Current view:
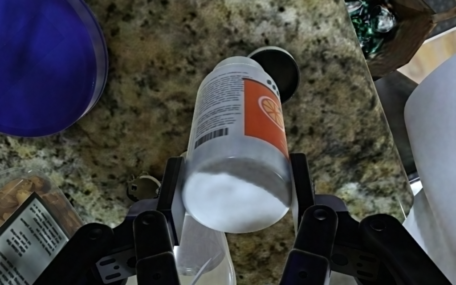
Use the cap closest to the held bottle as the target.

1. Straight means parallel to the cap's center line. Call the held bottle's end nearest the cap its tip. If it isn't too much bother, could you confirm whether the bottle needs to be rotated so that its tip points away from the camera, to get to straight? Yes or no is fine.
Yes
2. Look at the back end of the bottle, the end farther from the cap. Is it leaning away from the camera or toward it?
Away
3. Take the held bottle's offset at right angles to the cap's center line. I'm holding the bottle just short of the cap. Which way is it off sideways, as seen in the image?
Left.
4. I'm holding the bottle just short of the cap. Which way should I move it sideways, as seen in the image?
Right.
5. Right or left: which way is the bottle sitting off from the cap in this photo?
left
